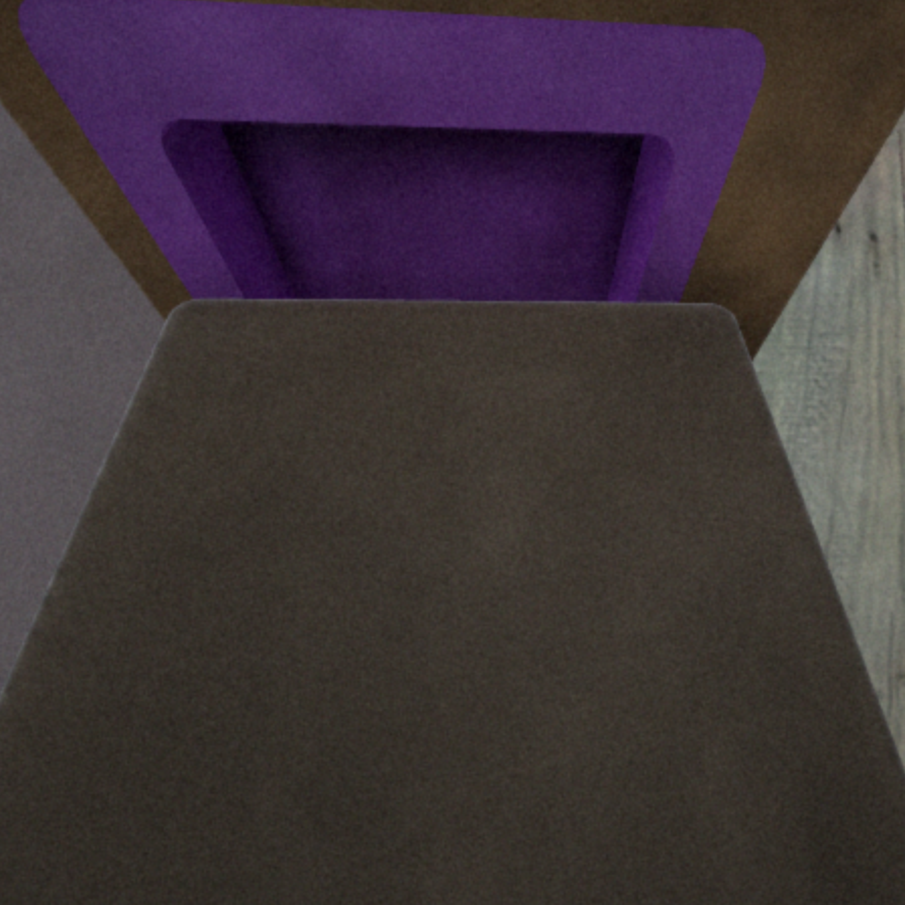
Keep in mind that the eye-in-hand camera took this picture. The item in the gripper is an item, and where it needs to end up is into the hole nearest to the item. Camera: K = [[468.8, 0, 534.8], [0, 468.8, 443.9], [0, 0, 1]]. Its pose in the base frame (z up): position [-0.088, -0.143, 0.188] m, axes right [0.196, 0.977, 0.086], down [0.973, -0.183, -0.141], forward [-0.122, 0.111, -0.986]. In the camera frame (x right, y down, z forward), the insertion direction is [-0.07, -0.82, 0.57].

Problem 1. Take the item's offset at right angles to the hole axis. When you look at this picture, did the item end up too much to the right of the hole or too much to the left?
right
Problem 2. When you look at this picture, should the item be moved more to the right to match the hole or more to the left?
left
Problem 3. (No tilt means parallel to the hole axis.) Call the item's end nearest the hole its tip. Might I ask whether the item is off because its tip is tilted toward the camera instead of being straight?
Yes
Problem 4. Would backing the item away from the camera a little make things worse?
Yes
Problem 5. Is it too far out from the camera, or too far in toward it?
Too far out from the camera, 4 mm.
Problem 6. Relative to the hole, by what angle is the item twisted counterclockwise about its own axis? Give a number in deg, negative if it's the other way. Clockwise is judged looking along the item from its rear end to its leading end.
-1
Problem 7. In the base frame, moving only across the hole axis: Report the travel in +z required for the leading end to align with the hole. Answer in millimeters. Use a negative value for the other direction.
4
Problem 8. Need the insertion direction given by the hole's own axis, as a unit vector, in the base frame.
[-0.88, 0.14, -0.45]
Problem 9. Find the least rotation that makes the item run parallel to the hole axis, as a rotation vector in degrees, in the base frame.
[-1, -5, 0]
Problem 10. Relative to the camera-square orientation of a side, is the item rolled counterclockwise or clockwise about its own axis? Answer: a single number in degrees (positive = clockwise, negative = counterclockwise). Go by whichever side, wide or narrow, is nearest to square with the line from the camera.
-2
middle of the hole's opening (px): [456, 373]
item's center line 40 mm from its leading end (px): [481, 794]
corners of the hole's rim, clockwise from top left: [146, 118], [682, 135], [585, 480], [348, 487]
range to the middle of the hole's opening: 7.6 cm
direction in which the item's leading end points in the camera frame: [-0.06, -0.87, 0.49]
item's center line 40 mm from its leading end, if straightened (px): [480, 797]
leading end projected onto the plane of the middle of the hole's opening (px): [479, 392]
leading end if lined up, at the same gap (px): [453, 448]
